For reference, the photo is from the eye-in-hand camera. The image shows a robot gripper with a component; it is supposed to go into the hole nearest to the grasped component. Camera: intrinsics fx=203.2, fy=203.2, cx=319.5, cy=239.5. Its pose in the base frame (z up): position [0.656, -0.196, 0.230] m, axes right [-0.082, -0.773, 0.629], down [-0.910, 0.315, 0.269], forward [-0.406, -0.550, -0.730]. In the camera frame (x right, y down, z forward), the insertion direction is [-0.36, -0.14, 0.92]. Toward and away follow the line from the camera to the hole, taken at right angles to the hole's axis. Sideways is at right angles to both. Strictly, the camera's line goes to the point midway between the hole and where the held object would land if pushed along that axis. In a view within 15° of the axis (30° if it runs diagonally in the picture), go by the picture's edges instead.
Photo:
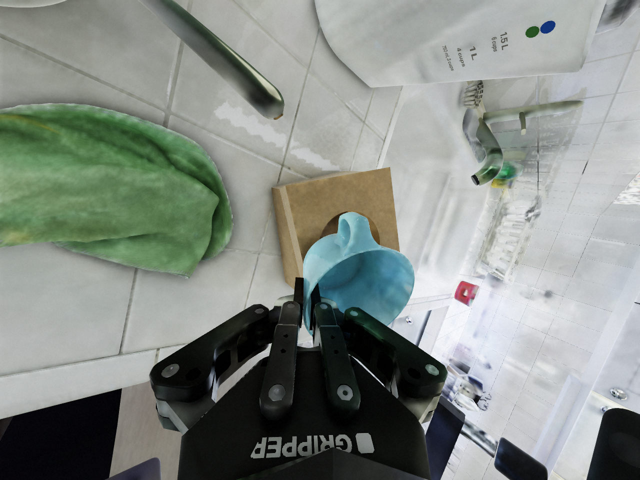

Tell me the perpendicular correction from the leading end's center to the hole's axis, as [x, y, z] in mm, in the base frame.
[7.4, -27.9, 6.3]
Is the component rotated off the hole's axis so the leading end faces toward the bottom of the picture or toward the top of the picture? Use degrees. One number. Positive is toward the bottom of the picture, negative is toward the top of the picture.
-17
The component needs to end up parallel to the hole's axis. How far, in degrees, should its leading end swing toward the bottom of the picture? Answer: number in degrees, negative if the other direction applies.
+17
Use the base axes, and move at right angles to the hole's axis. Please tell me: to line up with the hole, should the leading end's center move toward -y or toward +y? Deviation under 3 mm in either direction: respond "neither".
-y
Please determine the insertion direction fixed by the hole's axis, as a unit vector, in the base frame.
[-0.22, -0.27, -0.94]
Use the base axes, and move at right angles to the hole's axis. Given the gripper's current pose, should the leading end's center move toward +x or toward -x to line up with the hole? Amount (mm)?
7 mm +x
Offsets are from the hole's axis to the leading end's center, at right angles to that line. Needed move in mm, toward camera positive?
-19 mm
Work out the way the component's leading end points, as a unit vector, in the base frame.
[0.08, -0.36, -0.93]
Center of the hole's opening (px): x=351, y=246
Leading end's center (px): x=333, y=261
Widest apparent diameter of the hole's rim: 70 px
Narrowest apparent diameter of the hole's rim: 60 px
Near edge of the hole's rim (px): x=321, y=233
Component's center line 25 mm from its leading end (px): x=342, y=274
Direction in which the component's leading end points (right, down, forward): [-0.31, -0.44, 0.84]
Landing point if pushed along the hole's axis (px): x=329, y=259
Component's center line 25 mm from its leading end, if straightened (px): x=344, y=267
